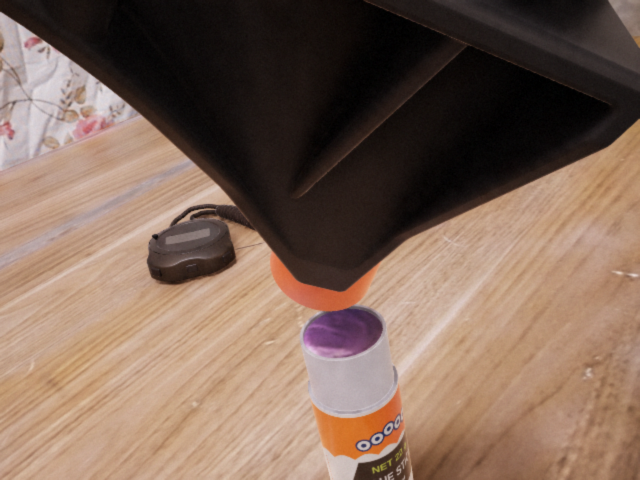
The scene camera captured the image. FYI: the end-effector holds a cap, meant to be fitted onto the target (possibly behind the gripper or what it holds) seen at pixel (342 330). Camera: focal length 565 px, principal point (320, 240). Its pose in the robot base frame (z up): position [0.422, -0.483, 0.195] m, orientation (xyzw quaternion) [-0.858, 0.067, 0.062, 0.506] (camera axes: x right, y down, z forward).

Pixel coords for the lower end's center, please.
(321, 266)
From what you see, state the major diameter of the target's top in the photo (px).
88
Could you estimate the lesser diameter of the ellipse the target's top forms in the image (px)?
55
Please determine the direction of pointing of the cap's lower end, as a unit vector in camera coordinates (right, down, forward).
[-0.21, 0.62, 0.76]
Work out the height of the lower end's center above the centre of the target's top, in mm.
21
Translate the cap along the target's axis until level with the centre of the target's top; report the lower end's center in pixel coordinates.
(334, 331)
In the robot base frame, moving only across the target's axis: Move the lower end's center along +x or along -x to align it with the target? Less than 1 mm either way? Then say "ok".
+x
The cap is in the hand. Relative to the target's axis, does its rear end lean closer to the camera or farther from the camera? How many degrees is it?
25 deg closer
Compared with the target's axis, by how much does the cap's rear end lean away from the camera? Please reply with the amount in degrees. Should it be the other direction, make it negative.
-25
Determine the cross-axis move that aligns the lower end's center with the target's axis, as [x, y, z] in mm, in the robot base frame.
[2.2, 0.0, 0.0]
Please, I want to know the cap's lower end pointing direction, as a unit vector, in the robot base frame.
[-0.35, 0.38, -0.86]
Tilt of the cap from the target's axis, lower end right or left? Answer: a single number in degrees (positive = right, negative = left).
-19
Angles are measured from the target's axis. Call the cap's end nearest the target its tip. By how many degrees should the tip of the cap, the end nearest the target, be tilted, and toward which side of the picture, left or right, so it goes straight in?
19° to the right
